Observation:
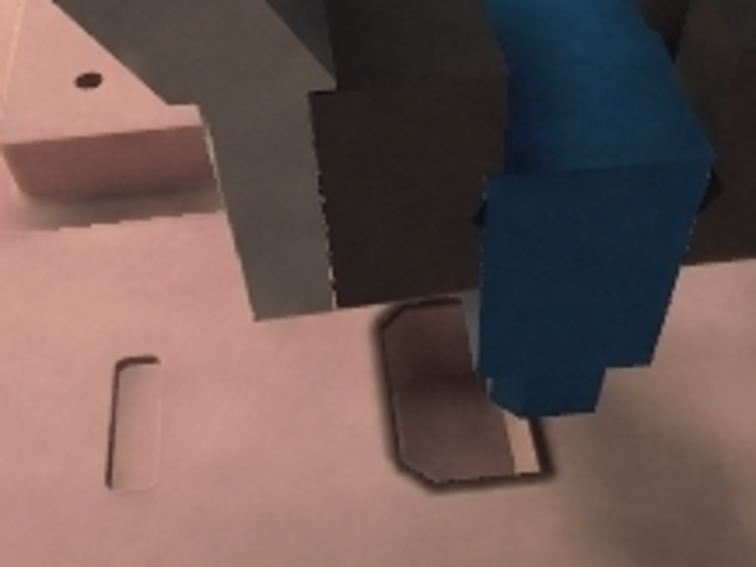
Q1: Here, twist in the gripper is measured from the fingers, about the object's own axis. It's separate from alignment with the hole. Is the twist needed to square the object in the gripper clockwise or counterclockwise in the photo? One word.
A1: counterclockwise
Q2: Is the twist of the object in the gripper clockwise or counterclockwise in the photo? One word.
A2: clockwise
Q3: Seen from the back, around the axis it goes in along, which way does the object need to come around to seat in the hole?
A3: Counterclockwise
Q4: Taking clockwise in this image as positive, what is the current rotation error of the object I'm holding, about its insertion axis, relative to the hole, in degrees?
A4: +2°
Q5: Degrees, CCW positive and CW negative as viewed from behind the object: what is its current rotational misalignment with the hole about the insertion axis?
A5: -2°
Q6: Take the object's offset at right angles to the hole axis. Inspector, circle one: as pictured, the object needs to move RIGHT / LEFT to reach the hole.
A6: Left
